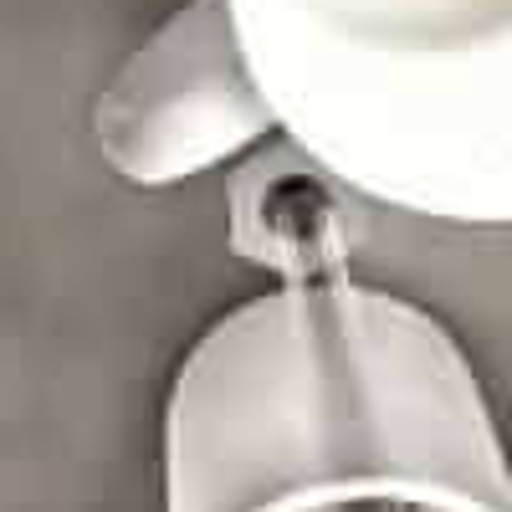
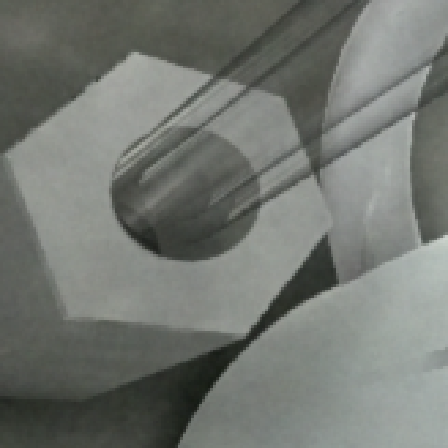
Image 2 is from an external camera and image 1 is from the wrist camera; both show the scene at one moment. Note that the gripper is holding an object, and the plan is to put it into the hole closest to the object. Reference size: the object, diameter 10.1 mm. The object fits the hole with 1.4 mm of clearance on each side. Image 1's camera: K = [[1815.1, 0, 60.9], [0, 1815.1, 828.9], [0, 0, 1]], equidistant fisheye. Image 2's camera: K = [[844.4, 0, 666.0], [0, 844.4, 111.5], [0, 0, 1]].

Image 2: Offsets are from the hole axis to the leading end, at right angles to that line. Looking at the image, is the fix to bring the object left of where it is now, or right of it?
The fix is to bring it right.
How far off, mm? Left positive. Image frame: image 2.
2 mm
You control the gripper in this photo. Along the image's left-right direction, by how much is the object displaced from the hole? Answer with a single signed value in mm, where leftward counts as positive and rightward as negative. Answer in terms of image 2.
+2 mm
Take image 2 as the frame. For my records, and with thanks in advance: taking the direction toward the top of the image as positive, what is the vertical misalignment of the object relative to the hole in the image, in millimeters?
-1 mm
